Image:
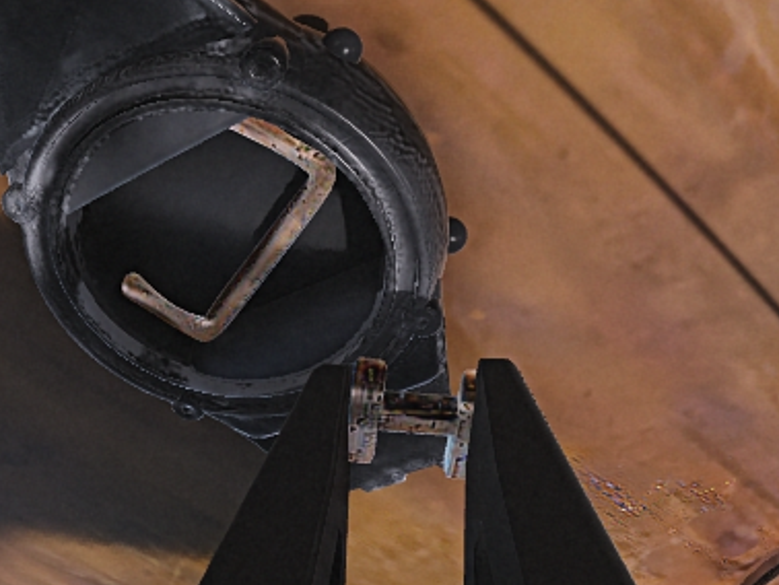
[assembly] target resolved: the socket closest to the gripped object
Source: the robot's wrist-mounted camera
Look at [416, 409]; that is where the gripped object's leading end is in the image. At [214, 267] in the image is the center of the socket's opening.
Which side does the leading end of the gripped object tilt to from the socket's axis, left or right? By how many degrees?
0 degrees

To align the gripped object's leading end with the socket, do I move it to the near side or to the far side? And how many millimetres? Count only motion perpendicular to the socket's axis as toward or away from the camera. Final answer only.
8 mm to the near side

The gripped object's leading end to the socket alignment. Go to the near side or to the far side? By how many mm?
8 mm to the near side
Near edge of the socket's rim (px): [229, 110]
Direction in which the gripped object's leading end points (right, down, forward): [-0.03, -0.52, 0.85]
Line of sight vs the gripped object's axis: 46 degrees
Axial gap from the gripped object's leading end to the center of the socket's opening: 7 mm
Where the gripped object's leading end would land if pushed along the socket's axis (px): [416, 361]
